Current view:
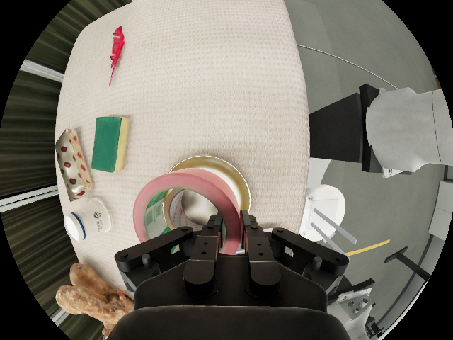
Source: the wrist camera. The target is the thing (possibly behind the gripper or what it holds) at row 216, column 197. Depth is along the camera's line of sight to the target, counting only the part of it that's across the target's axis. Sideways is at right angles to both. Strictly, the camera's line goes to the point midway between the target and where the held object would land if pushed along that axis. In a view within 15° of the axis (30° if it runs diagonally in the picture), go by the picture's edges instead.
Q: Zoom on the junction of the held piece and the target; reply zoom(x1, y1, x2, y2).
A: zoom(140, 110, 280, 250)
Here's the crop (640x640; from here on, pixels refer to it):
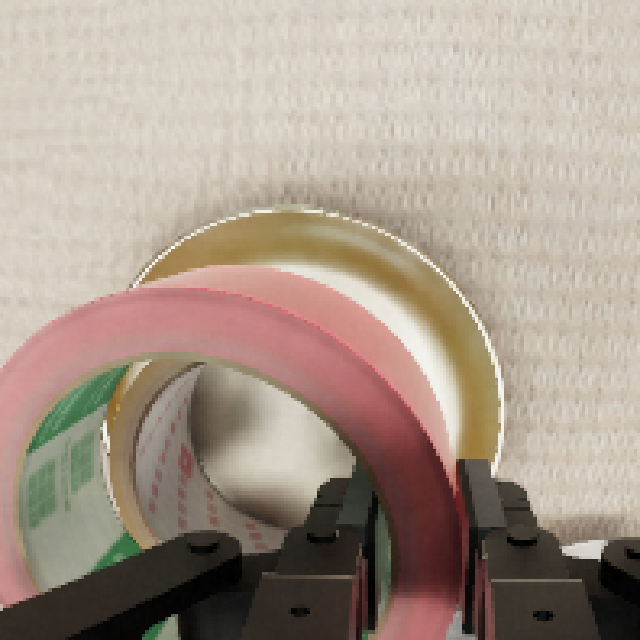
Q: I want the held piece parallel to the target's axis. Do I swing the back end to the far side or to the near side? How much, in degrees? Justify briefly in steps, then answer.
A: If it were straight, the held piece would be seen about 26° from end-on
It's seen about 25° from end-on
Its back end leans 26 - 25 = 1° to the near side, so its leading end points to the far side
Answer: far side, 1°
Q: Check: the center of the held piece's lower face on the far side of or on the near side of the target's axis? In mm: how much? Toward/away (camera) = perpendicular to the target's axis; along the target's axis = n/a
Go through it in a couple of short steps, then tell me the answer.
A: Leading end at (243, 472), target at (261, 489)
Gap along the axis ≈ 19.3 mm
Pushed straight on, it lands at (260, 445)
Its miss has a component of 37.1 px to the near side
Scale that way ≈ 3.28 px/mm
Offset = 37.1 / 3.28 = 11.3 mm
Answer: near side, 11.3 mm
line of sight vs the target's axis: 27°
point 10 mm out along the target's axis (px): (253, 504)
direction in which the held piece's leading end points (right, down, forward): [0.03, -0.10, 0.99]
